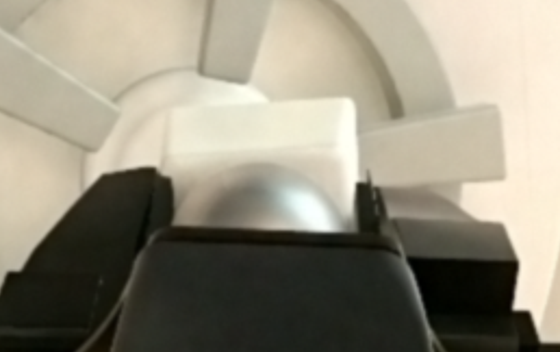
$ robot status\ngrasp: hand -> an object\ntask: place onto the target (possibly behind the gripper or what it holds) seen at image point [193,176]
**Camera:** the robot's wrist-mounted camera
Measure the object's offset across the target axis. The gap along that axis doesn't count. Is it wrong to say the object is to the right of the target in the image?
No
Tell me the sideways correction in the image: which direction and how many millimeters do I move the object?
Left, 6.3 mm
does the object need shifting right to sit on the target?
no
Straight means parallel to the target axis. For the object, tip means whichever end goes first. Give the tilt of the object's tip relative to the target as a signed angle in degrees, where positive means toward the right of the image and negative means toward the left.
+12°
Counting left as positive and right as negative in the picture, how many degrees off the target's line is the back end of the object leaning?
12°
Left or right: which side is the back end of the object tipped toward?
Left
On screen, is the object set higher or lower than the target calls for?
higher
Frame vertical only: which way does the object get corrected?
Toward the bottom
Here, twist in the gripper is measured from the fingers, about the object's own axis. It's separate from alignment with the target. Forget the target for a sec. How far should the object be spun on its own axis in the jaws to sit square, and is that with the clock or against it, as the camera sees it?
7 degrees with the clock
